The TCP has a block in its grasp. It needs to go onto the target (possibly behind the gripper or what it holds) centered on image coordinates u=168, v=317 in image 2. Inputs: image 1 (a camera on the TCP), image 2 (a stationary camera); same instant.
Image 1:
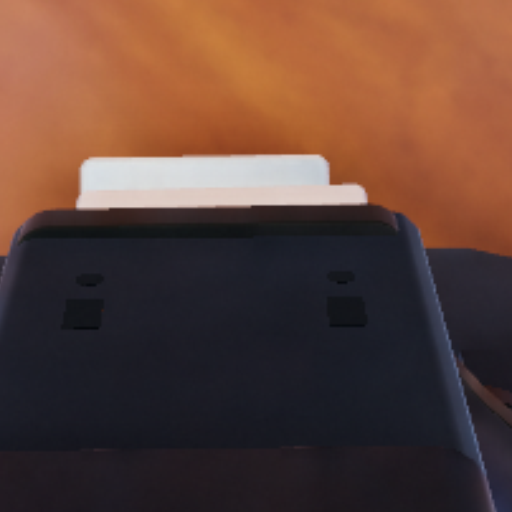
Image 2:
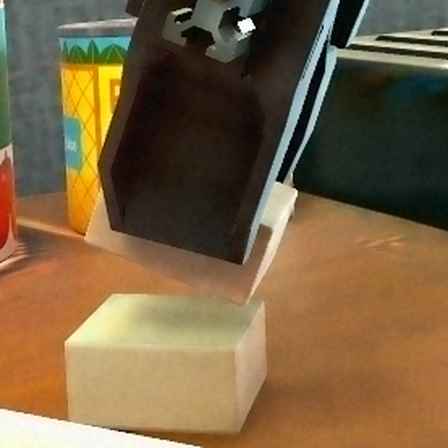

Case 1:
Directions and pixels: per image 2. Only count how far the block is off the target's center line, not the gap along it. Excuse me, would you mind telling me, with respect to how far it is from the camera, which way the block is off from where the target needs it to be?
Too far from the camera

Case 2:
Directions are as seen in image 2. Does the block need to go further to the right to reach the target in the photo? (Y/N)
N

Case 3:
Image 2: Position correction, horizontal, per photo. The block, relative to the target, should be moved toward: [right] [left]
Left

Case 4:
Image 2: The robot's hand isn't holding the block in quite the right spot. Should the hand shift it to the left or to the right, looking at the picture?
It should shift it to the left.

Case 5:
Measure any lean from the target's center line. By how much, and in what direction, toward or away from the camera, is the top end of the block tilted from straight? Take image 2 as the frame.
5° toward the camera

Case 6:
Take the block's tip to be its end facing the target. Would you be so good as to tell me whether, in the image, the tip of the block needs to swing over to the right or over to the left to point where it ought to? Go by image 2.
It needs to swing 21° over to the right.

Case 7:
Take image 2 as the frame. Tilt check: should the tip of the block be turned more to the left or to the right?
right

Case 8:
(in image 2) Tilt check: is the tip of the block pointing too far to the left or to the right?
left
